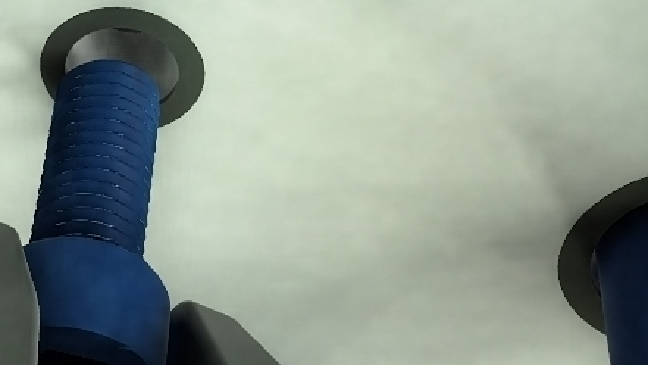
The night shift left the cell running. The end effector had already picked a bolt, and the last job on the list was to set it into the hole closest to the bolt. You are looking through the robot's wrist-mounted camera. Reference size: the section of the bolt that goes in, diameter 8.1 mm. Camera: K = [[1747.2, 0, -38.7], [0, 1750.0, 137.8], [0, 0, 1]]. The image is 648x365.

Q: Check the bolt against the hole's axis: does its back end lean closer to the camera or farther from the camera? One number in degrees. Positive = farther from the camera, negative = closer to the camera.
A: 1
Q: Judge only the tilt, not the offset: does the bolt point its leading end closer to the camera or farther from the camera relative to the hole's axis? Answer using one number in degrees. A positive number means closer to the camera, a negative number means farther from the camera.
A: 1
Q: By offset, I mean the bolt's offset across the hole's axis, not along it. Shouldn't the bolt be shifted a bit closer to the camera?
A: Yes
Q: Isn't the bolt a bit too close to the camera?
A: No
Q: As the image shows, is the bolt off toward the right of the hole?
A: No
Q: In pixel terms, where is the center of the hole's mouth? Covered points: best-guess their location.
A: (121, 71)
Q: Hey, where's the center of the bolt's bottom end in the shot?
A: (108, 97)
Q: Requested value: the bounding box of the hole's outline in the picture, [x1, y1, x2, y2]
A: [65, 27, 179, 113]
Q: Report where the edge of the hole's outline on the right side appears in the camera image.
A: (179, 80)
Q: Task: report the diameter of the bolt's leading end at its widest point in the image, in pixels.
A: 105
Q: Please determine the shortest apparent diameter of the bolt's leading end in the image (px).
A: 77
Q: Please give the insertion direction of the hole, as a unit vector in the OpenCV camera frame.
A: [0.16, -0.68, 0.71]
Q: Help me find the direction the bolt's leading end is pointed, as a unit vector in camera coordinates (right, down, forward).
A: [0.16, -0.69, 0.70]
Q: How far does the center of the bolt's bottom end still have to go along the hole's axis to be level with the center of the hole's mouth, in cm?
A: 0.15 cm
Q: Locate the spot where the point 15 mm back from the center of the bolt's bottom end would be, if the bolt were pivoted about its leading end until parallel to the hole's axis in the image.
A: (87, 238)
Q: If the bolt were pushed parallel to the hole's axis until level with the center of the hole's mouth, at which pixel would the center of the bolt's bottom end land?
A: (110, 85)
